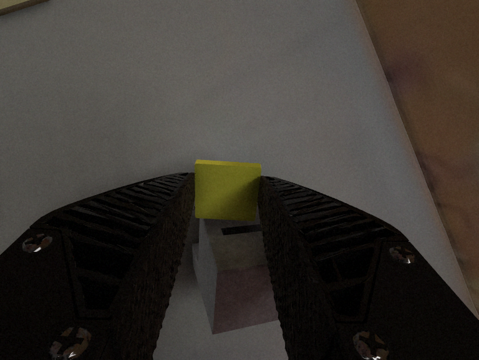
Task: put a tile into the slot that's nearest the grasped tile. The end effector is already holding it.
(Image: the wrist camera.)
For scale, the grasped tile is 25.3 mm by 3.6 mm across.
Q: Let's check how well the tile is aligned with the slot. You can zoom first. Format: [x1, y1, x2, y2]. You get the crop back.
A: [110, 110, 320, 320]
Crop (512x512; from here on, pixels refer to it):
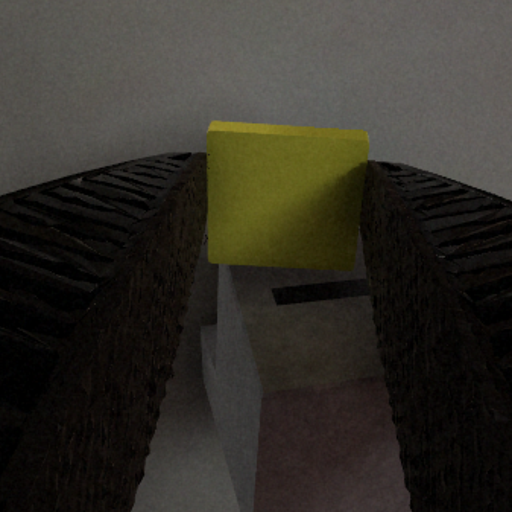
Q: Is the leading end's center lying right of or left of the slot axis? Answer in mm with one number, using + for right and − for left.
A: -12
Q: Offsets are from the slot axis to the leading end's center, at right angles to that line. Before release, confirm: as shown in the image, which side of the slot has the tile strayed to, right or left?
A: Left
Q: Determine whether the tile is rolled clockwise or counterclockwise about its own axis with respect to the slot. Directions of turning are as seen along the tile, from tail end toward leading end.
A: Clockwise
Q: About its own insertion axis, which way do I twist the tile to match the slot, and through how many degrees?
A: Counterclockwise, through 16 degrees.
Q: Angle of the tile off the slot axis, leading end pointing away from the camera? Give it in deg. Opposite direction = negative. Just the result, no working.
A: 1
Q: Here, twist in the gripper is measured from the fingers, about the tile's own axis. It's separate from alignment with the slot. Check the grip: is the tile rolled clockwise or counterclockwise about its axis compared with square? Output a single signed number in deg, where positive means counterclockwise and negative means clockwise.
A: -1
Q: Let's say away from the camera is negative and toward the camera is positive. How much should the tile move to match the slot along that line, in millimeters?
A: -4 mm
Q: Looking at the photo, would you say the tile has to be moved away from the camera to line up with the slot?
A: Yes
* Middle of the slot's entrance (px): (343, 289)
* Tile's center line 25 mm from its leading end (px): (288, 132)
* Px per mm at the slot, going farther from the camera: 3.3
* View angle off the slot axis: 53 degrees
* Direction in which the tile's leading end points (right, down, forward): [-0.07, 0.88, 0.48]
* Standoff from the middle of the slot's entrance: 7 mm
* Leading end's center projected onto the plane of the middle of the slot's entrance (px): (278, 294)
